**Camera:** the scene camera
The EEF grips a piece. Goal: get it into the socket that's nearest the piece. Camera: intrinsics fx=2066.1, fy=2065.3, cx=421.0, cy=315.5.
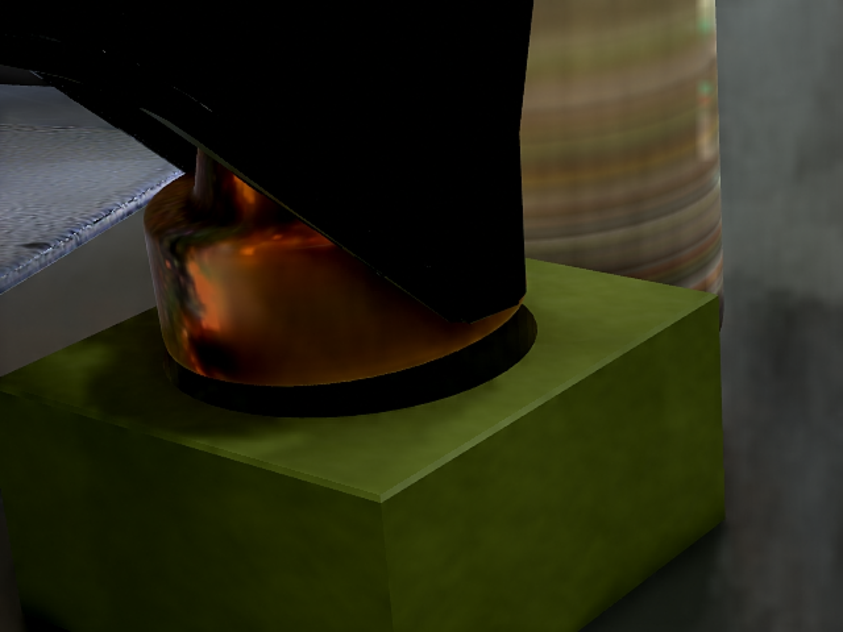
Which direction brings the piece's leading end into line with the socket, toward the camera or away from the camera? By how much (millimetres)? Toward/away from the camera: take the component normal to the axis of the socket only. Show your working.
Lower end at [345, 310], socket at [350, 340]
Gap along the axis ≈ 4.5 mm
Pushed straight in, it lands at [348, 337]
Its miss has a component of 2.8 px away from the camera
Scale that way ≈ 2.36 px/mm
Offset = 2.8 / 2.36 = 1.2 mm
=> toward, 1.2 mm
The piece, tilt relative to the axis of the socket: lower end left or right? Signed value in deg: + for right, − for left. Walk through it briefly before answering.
Lower end at [345, 310]
10 mm back along its center line: [335, 250]
If it were straight, that would be at [339, 250]
The difference has a component of 3.9 px left
At about 6.49 px/mm, that's 3.9 / 6.49 = 0.6 mm
Its top leans asin(0.6 / 10) = 3° that way, so its lower end points right
=> +3
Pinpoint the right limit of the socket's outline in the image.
[536, 321]
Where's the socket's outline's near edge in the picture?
[357, 415]
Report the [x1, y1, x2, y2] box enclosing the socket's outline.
[162, 274, 537, 417]
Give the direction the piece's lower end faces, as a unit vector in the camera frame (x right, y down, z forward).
[0.14, 0.92, 0.37]
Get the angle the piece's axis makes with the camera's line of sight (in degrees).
69°
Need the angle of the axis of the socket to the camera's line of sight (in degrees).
68°
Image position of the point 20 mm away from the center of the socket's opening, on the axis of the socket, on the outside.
[338, 219]
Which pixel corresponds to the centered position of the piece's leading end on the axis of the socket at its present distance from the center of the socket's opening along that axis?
[347, 313]
